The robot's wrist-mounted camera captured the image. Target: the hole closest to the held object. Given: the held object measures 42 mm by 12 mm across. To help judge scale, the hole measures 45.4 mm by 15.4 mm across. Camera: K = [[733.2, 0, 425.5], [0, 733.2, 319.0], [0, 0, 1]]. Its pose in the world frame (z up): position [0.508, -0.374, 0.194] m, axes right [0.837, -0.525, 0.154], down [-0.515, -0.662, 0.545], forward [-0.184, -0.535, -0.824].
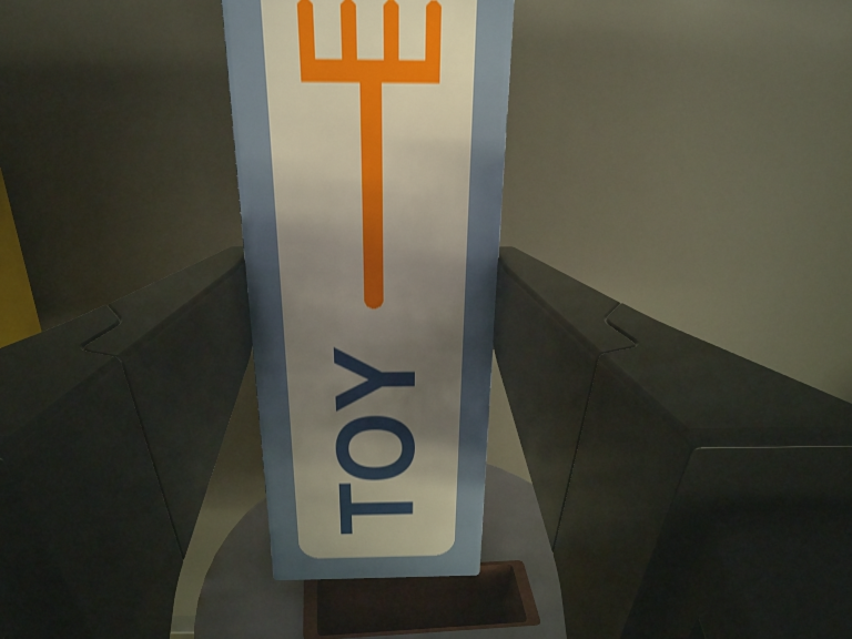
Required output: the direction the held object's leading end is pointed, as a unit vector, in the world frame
[-0.56, -0.82, 0.15]

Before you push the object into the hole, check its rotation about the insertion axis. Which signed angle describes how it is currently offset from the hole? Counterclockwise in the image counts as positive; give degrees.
-4.9°

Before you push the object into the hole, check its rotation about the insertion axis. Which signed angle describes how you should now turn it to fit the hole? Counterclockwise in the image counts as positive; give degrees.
+4.9°

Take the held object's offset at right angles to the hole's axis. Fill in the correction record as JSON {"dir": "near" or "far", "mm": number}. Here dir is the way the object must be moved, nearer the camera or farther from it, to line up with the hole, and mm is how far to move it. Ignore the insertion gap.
{"dir": "far", "mm": 1.1}

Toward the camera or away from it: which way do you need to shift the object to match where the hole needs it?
Away

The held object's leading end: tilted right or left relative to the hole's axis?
Right

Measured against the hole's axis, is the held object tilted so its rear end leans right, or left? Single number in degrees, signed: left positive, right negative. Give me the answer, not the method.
4.1

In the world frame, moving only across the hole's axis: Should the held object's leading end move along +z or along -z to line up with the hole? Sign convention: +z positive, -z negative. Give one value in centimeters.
0.10

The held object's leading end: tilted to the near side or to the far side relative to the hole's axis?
Near side

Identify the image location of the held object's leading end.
[377, 558]

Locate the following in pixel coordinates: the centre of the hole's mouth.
[420, 597]

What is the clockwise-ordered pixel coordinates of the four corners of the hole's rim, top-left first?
[316, 574], [511, 563], [527, 621], [317, 636]

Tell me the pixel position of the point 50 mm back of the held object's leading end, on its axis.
[374, 345]

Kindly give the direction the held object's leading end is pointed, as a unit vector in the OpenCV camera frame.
[-0.02, 0.91, 0.41]

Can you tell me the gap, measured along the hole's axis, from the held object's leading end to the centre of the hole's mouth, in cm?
1.30 cm

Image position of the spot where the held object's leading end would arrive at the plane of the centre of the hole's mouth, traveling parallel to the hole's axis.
[374, 597]

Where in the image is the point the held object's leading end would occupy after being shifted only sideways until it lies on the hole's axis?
[425, 558]

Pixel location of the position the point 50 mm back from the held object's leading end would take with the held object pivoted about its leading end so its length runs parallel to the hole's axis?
[390, 368]
